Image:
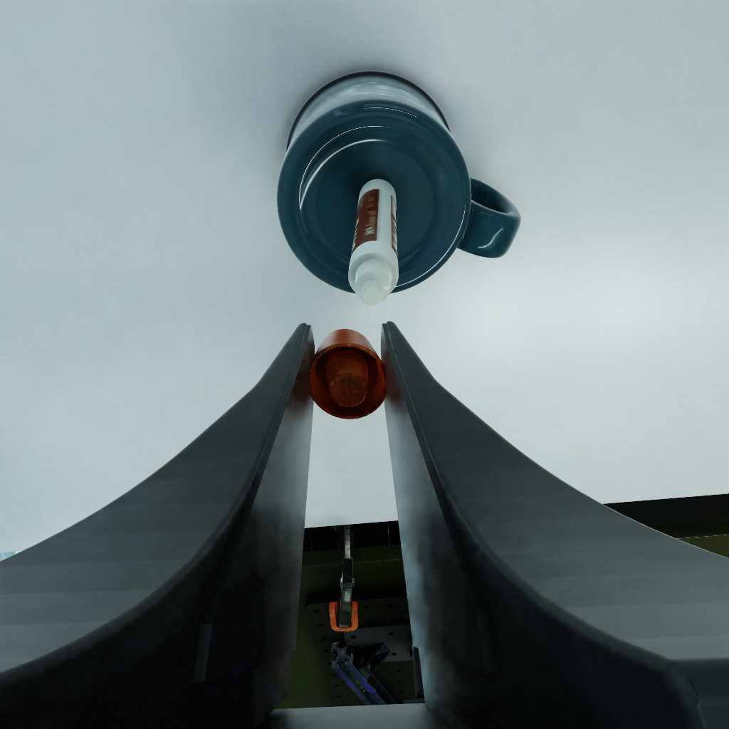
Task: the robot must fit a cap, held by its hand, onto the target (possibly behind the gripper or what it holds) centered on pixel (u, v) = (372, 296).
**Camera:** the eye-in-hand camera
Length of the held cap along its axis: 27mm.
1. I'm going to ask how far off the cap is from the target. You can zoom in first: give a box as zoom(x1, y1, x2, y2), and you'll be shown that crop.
zoom(210, 230, 430, 450)
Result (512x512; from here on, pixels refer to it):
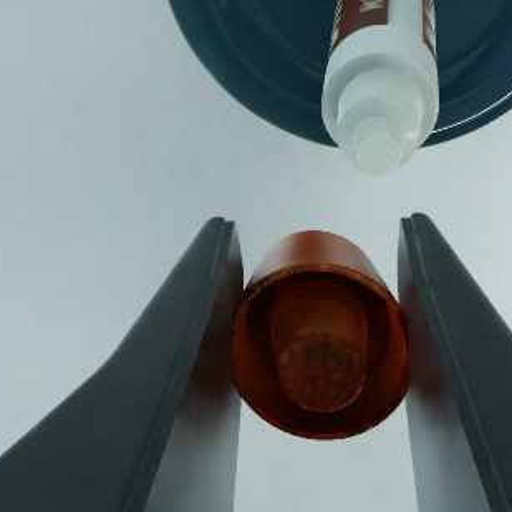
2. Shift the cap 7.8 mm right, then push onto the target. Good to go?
Not yet. Swing the cap's rear end 14° away from the camera, pivoting on its leading end. Then make that move, and guide it straight on.
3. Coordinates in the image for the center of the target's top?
[377, 155]
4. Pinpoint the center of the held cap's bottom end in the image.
[317, 291]
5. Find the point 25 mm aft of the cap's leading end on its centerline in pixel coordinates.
[307, 372]
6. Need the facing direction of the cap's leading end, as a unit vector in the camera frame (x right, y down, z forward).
[0.01, -0.33, 0.94]
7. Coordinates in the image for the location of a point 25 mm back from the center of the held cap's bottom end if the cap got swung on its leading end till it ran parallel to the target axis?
[314, 428]
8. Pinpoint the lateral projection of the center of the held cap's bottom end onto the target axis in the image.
[385, 277]
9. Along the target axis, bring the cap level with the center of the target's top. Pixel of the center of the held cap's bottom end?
[320, 168]
